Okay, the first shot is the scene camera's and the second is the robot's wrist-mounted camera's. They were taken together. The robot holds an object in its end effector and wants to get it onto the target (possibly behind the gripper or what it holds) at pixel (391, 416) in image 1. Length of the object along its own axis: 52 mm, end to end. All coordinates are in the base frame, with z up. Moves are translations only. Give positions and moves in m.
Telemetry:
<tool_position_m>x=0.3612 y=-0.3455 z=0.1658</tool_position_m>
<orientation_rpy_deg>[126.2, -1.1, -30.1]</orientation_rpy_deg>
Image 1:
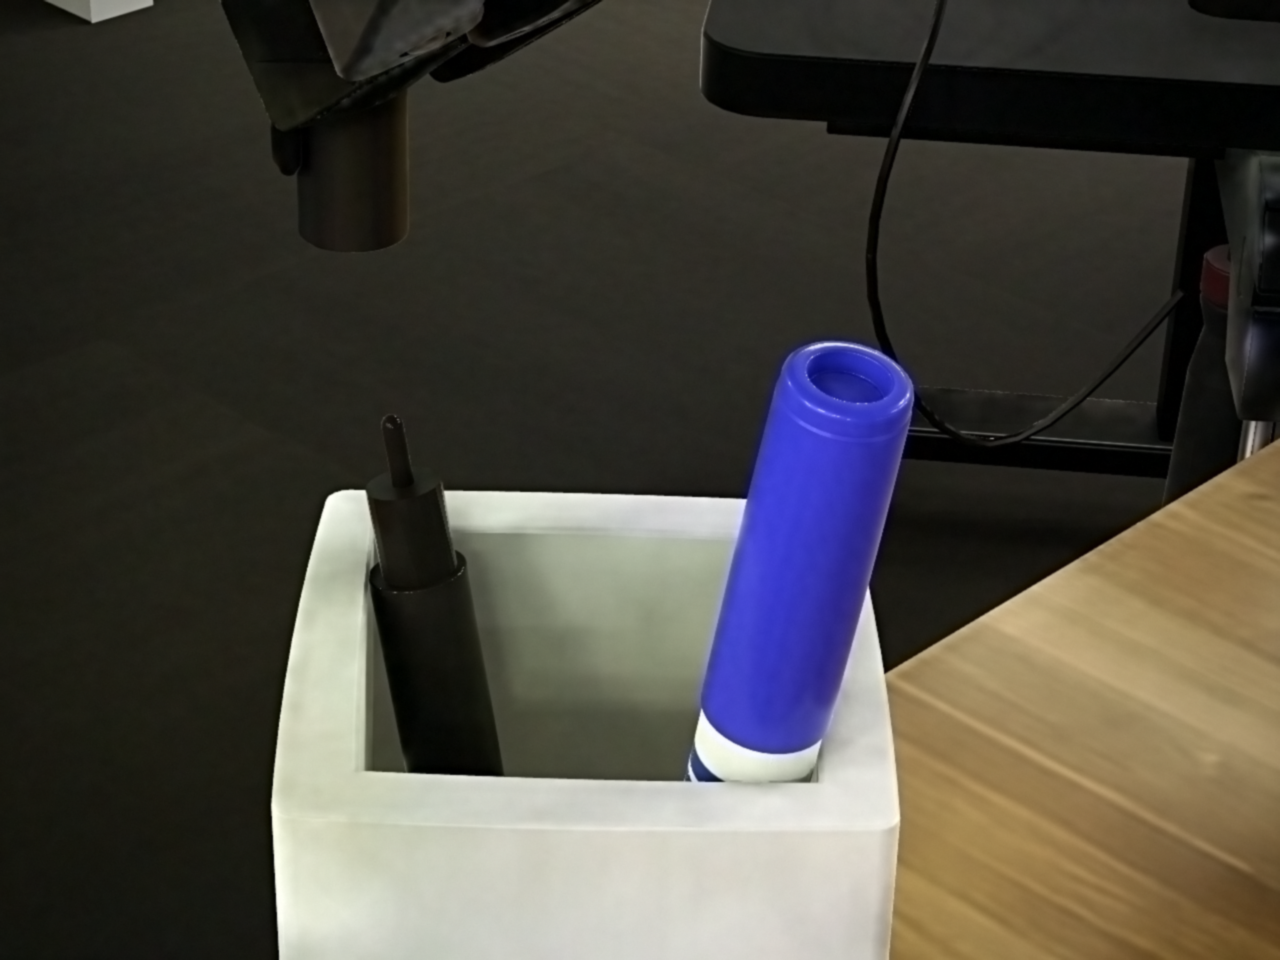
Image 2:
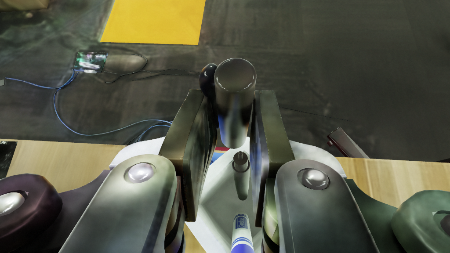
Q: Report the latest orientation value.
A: [126.2, -1.1, -30.1]

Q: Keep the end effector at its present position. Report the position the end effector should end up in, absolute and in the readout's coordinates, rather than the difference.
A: x=0.3612 y=-0.3455 z=0.1658
